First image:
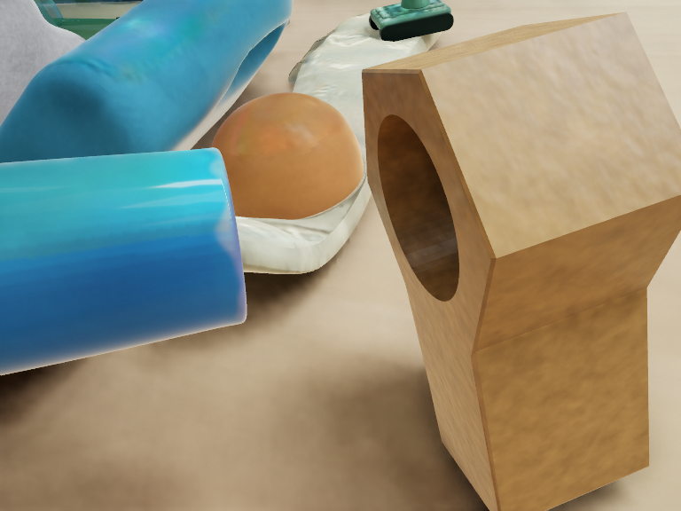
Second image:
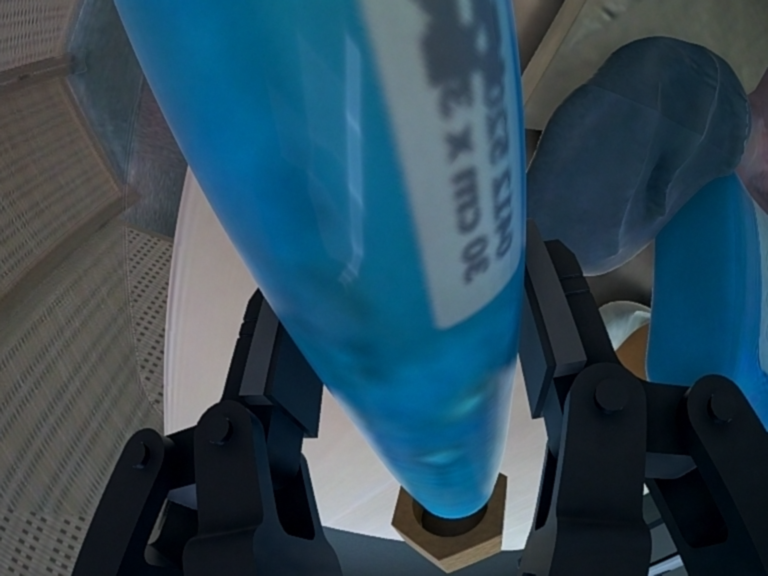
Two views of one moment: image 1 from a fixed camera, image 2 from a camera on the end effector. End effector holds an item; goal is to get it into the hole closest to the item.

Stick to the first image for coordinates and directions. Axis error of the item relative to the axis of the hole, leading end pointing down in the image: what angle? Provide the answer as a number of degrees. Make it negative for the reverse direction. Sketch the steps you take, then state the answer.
Leading end at (232, 235)
30 mm back along its center line: (103, 254)
If it were straight, that would be at (110, 273)
The difference has a component of 20.1 px up in the image
At about 4.26 px/mm, that's 20.1 / 4.26 = 4.7 mm
Its rear end leans asin(4.7 / 30) = 9° that way, so its leading end points down in the image
Answer: 9
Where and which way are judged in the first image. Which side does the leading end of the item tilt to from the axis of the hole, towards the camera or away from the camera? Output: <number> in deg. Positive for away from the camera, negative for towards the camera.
5
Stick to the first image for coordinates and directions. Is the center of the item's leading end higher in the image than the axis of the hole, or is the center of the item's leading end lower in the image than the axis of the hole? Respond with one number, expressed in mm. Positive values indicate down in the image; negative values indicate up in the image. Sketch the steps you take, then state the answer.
Leading end at (232, 235), hole at (413, 210)
Gap along the axis ≈ 45.2 mm
Pushed straight in, it lands at (401, 182)
Its miss has a component of 29.7 px up in the image
Scale that way ≈ 3.9 px/mm
Offset = 29.7 / 3.9 = 7.6 mm
Answer: -7.6
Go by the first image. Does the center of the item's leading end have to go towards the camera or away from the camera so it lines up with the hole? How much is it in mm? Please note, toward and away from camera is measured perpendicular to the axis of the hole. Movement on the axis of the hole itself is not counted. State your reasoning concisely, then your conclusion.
The first image: leading end at (232, 235), hole at (413, 210)
The second image: leading end at (454, 479), hole at (450, 501)
Let g be the gap along the axis, d the offset away from the first image's camera, and s the offset downward in the first image
s ≈ -7.6 mm
In the first image it looks 43.9 mm out along the axis: 0.95 g + 0.3 d + 0.01 s = 43.9
In the second image it looks 5.7 mm across the axis (right is positive): 0.92 d - 0.39 s = 5.7
Solving: g = 45.4 mm, d = 3.0 mm
Answer: towards, 3.0 mm
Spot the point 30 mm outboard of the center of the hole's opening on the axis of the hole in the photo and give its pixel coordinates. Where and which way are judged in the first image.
(302, 246)
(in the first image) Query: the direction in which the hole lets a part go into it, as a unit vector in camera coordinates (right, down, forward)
[0.94, -0.31, 0.16]
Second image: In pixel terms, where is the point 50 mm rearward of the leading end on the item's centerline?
(447, 452)
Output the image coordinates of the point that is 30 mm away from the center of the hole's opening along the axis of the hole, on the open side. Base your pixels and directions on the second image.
(444, 484)
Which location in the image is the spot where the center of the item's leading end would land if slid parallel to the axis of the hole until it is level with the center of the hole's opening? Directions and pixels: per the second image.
(461, 506)
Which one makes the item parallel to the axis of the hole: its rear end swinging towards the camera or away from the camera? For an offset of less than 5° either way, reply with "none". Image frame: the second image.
away
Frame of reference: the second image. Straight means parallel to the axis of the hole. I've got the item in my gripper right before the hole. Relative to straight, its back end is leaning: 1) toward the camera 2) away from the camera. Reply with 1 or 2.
1
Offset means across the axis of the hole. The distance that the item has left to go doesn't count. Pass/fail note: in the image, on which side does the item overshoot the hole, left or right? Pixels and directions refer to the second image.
Right
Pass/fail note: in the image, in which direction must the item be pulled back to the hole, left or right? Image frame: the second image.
Left
